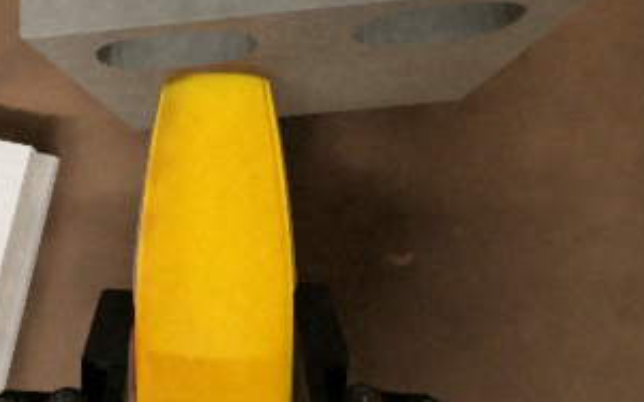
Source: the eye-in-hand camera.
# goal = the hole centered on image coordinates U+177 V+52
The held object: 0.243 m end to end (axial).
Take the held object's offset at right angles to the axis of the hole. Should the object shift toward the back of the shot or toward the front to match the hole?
Toward the front
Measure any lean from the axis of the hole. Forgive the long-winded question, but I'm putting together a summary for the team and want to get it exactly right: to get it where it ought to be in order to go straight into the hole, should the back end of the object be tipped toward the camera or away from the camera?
Away
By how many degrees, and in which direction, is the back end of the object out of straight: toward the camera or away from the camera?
6°, toward the camera
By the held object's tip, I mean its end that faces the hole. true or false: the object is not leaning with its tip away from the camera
false
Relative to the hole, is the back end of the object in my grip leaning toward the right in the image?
No
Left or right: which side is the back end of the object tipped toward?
Left
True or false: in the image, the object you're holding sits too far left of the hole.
False
